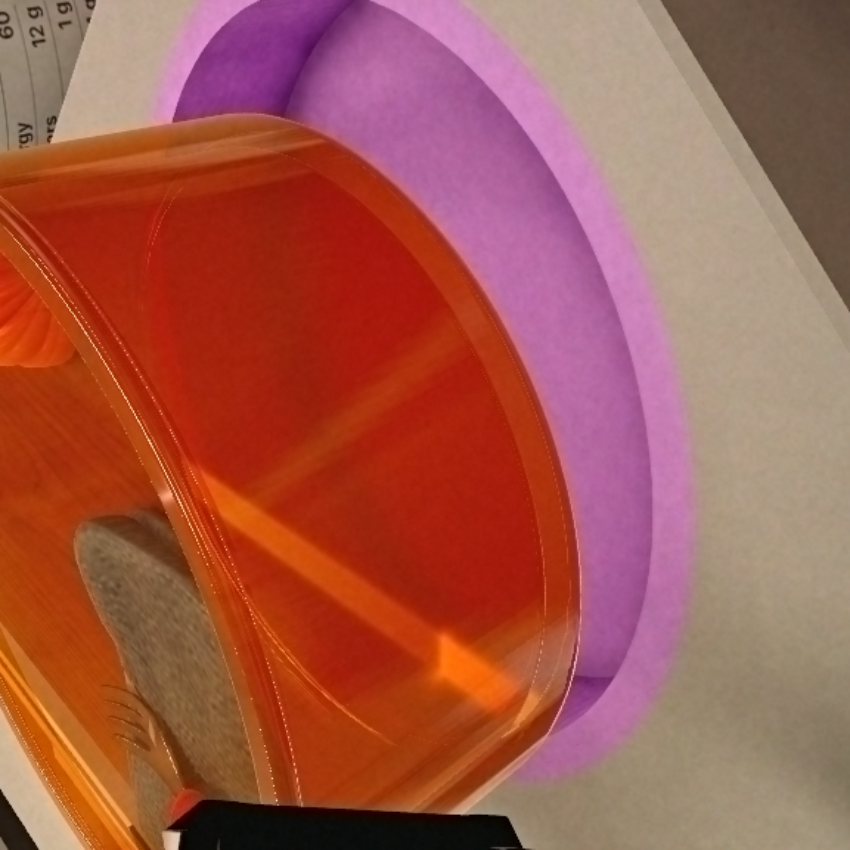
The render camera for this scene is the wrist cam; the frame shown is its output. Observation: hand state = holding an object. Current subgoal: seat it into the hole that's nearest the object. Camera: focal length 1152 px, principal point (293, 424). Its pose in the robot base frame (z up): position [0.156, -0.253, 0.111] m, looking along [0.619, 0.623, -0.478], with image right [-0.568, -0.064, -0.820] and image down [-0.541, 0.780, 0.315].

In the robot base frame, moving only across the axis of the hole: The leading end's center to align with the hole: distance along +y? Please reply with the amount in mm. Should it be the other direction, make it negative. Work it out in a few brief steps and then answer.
Move down in the image ≈ -6.2 mm, along [-0.72, 0.69, 0.00]
Move farther from the camera ≈ -7.5 mm, along [0.69, 0.72, 0.00]
y: -6.2 × 0.69 + -7.5 × 0.72 = -9.7 mm
So: -9.7
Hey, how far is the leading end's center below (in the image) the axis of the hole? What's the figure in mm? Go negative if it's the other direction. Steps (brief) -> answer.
Leading end at (326, 456), hole at (348, 390)
Gap along the axis ≈ 1.6 mm
Pushed straight in, it lands at (337, 452)
Its miss has a component of 53.2 px down in the image
Scale that way ≈ 8.56 px/mm
Offset = 53.2 / 8.56 = 6.2 mm
So: 6.2
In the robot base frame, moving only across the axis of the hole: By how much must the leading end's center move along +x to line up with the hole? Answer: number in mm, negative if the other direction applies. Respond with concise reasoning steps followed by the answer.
Move down in the image ≈ -6.2 mm, along [-0.72, 0.69, 0.00]
Move farther from the camera ≈ -7.5 mm, along [0.69, 0.72, 0.00]
x: -6.2 × -0.72 + -7.5 × 0.69 = -0.7 mm
So: -0.7
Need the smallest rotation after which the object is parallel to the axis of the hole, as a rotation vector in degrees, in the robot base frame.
[1, 2, 0]
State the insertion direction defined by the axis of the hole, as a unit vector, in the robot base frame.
[0.00, 0.00, -1.00]
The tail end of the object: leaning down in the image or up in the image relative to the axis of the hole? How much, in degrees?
down, 2°
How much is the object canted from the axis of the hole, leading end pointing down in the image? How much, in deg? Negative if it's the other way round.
-2
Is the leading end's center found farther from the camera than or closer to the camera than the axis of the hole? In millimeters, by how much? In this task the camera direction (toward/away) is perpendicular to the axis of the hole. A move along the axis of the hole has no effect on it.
farther, 7.5 mm
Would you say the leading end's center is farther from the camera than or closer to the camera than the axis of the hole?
farther
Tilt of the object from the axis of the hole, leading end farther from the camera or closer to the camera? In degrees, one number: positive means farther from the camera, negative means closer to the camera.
1
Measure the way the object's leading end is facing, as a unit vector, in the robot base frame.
[0.04, -0.01, -1.00]
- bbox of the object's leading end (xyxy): [150, 113, 591, 768]
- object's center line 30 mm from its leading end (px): (104, 557)
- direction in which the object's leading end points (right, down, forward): [0.80, -0.34, 0.49]
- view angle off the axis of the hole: 58°
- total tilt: 2°
